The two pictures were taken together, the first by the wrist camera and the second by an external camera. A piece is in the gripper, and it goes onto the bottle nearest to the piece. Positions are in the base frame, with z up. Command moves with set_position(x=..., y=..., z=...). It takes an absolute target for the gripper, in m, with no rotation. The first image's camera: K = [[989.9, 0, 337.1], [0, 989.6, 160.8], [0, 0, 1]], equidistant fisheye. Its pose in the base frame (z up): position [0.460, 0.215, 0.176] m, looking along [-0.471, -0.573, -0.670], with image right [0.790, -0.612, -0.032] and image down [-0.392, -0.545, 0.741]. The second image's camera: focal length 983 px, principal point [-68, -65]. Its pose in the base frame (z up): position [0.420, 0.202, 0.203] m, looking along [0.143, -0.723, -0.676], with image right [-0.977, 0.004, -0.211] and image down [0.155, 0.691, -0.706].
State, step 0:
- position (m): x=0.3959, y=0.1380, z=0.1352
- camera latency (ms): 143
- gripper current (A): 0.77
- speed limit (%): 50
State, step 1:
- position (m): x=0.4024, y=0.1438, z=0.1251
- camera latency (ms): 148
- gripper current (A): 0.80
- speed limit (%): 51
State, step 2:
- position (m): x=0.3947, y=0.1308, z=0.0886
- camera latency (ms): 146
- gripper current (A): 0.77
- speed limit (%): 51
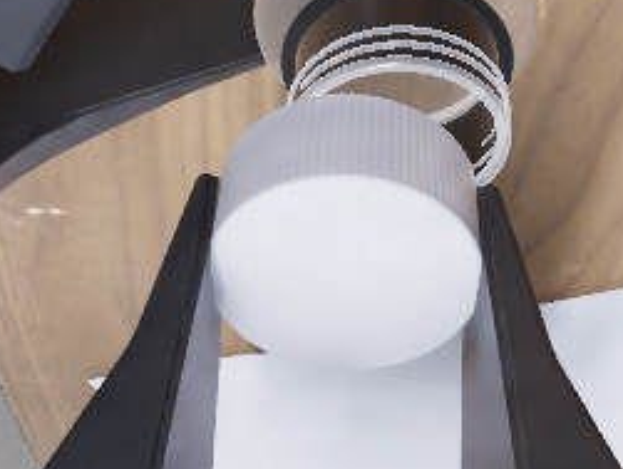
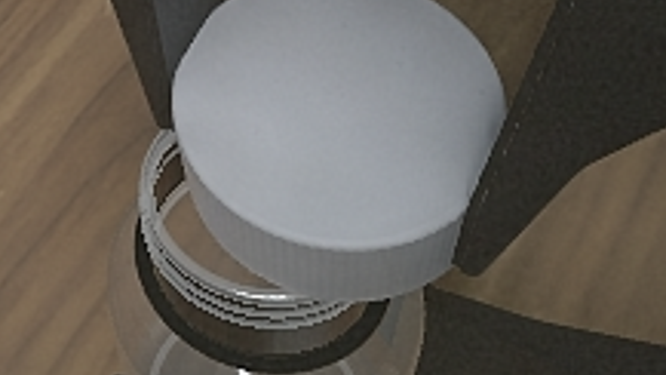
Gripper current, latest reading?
0.77 A

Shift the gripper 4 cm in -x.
set_position(x=0.3547, y=0.1308, z=0.0886)

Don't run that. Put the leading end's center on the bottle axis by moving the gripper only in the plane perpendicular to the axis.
set_position(x=0.4035, y=0.1294, z=0.0886)
